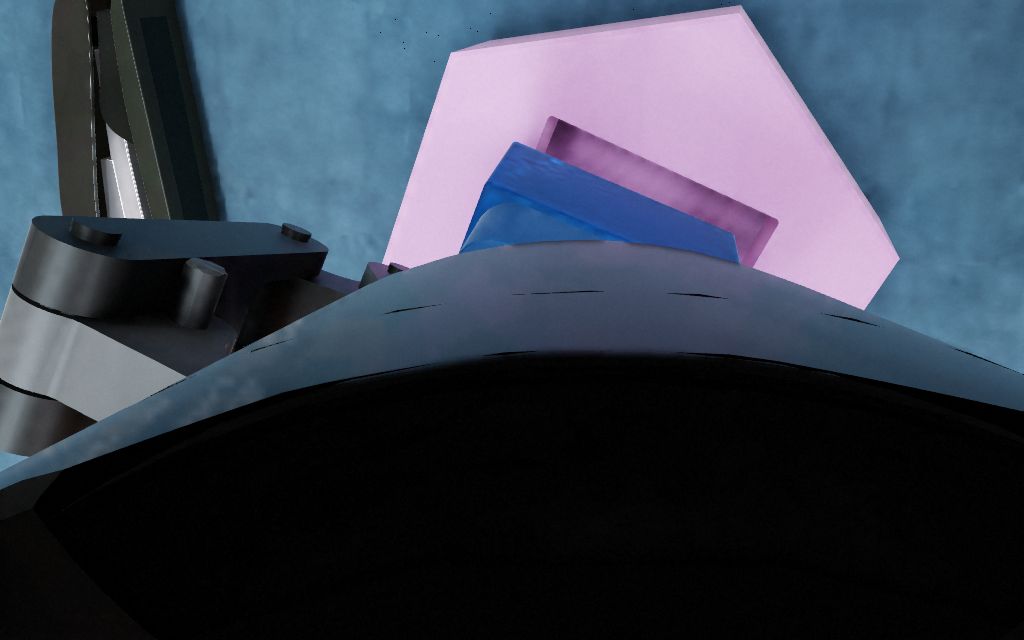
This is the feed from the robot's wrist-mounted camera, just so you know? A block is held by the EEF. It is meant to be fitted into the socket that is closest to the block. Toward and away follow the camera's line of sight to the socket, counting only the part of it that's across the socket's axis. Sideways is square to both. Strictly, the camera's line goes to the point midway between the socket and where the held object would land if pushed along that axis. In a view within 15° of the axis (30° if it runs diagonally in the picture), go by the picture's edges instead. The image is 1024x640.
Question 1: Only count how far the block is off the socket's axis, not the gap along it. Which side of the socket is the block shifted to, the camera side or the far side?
The far side, 3.4 mm.

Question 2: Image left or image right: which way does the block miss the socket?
Image left

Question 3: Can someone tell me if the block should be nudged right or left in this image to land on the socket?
It should be nudged right.

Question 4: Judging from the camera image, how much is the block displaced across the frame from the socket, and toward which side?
7.1 mm toward the left

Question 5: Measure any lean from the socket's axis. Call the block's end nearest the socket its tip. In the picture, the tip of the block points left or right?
left
